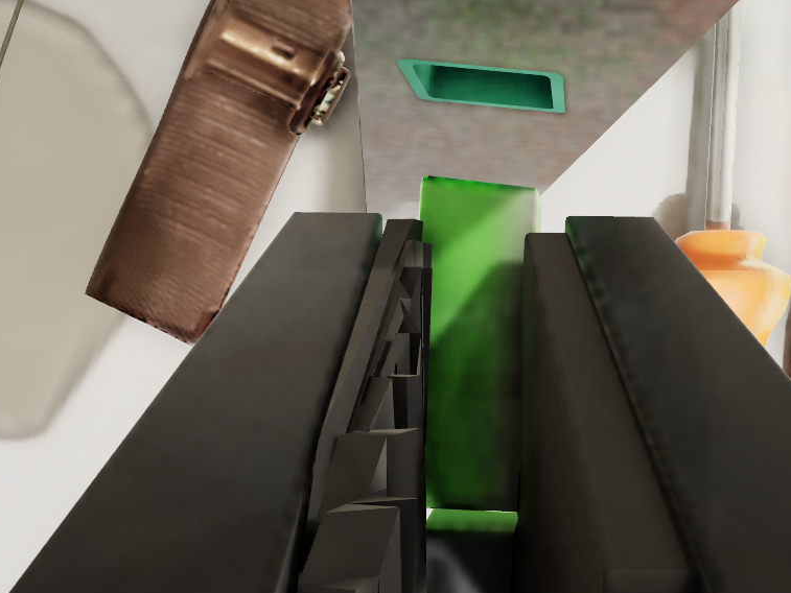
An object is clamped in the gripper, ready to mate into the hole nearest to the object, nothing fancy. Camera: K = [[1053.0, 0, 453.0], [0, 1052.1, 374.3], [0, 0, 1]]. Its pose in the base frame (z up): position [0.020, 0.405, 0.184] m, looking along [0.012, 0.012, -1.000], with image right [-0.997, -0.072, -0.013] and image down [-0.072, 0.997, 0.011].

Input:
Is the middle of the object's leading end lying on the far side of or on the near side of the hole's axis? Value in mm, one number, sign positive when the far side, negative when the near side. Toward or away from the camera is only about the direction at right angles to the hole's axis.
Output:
0.2
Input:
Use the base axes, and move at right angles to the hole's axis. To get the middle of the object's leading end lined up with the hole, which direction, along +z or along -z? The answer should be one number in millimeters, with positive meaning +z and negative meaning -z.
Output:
0.2
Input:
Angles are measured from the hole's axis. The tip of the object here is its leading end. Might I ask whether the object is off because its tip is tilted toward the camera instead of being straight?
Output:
No
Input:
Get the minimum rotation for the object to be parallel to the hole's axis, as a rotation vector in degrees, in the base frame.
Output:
[-5, 0, -2]
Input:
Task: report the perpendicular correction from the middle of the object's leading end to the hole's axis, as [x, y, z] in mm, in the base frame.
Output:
[0.3, 0.0, 0.2]
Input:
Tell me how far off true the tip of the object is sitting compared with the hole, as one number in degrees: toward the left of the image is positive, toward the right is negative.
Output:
2°
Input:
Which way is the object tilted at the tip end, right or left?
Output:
Left
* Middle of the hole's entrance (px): (487, 87)
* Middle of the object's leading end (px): (484, 184)
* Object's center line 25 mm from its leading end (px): (470, 502)
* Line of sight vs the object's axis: 76 degrees
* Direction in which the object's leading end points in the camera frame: [0.05, -1.00, 0.07]
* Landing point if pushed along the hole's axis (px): (491, 88)
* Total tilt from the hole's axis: 5 degrees
